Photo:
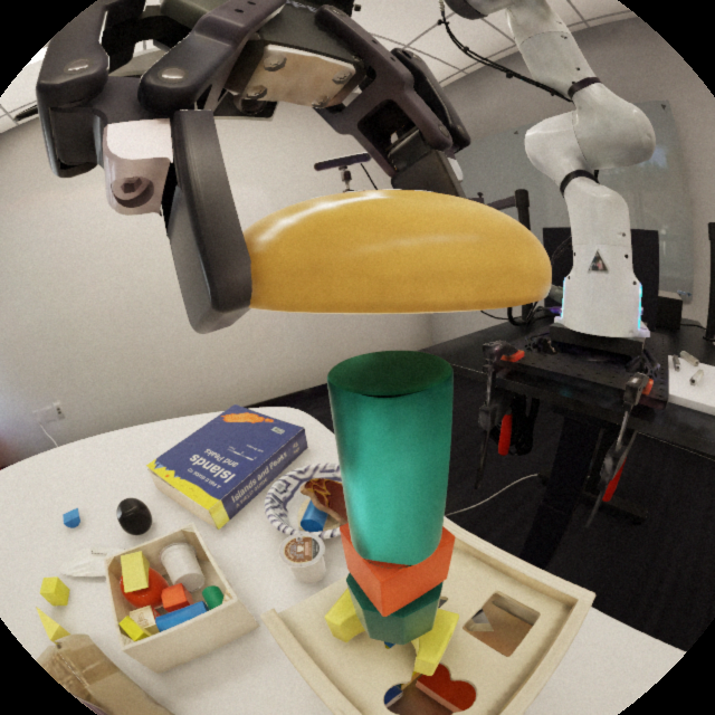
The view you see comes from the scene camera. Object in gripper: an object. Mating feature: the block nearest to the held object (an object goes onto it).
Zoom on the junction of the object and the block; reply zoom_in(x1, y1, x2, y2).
zoom_in(150, 90, 590, 530)
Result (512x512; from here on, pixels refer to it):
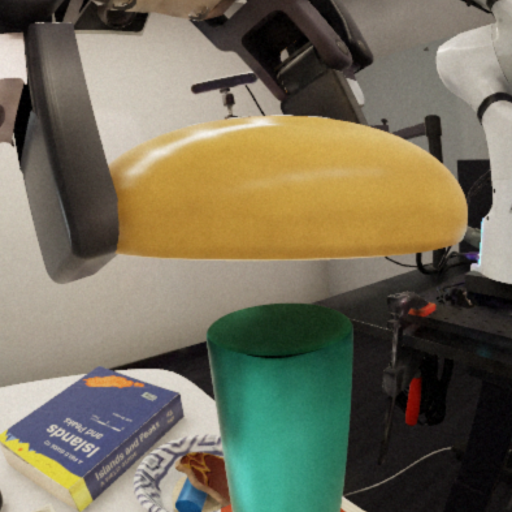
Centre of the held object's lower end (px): (273, 223)
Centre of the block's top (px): (279, 322)
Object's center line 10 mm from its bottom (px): (271, 172)
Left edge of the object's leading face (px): (103, 232)
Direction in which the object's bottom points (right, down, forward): [0.04, 0.94, 0.35]
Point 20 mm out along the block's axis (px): (272, 224)
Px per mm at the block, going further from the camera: 1.6
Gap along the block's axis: 20 mm
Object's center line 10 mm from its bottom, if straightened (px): (268, 172)
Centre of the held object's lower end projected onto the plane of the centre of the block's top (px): (280, 321)
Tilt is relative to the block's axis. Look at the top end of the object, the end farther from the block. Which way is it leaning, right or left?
Right
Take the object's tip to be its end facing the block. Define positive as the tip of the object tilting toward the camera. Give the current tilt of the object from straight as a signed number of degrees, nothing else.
-4
